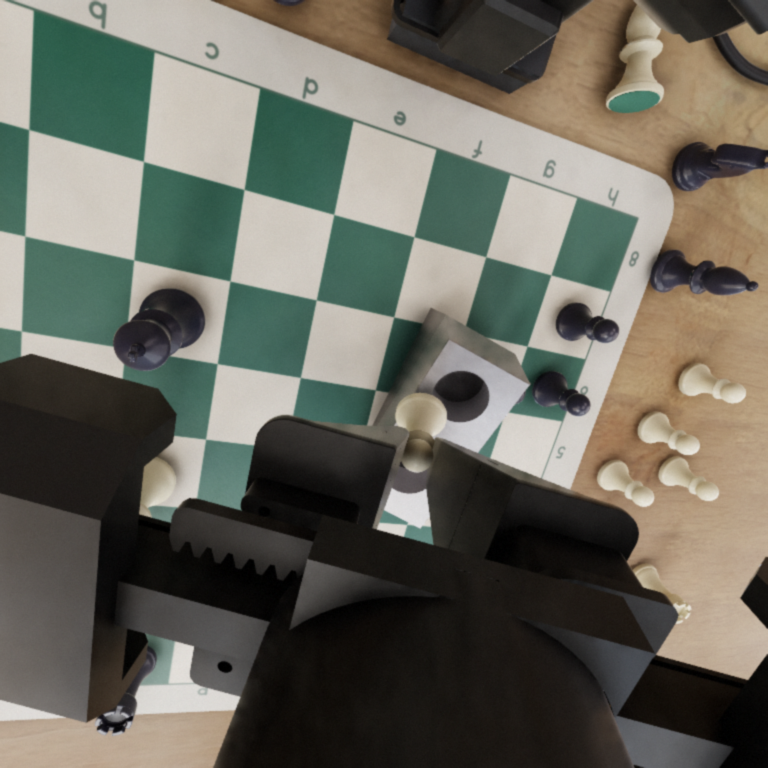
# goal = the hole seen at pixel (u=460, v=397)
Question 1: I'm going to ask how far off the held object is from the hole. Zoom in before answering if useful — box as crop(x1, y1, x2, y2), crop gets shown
crop(310, 310, 510, 510)
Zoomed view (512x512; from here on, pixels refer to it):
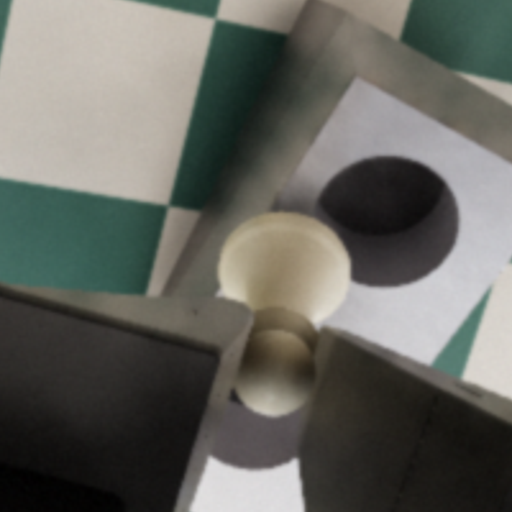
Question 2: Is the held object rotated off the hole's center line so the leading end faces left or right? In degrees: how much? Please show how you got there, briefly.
Leading end at (284, 264)
30 mm back along its center line: (272, 388)
If it were straight, that would be at (280, 364)
The difference has a component of 10.0 px left
At about 7.41 px/mm, that's 10.0 / 7.41 = 1.3 mm
Its tail end leans asin(1.3 / 30) = 2° that way, so its leading end points right
Answer: right, 2°
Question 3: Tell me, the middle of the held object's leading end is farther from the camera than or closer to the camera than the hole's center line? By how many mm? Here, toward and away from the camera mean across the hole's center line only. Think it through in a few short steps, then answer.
Leading end at (284, 264), hole at (385, 223)
Gap along the axis ≈ 1.7 mm
Pushed straight in, it lands at (285, 259)
Its miss has a component of 32.3 px farther from the camera
Scale that way ≈ 5.73 px/mm
Offset = 32.3 / 5.73 = 5.6 mm
Answer: farther, 5.6 mm
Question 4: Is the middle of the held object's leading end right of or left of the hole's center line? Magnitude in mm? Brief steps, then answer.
Leading end at (284, 264), hole at (385, 223)
Gap along the axis ≈ 1.7 mm
Pushed straight in, it lands at (285, 259)
Its miss has a component of 101.8 px left
Scale that way ≈ 6.4 px/mm
Offset = 101.8 / 6.4 = 15.9 mm
Answer: left, 15.9 mm
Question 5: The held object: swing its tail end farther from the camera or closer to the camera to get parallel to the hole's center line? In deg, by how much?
closer, 7°
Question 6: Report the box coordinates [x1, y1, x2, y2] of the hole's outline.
[312, 155, 459, 287]
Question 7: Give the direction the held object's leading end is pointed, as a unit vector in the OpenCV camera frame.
[0.13, -0.51, 0.85]
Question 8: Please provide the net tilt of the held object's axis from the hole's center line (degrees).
8°
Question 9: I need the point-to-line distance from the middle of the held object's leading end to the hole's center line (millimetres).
16.9 mm
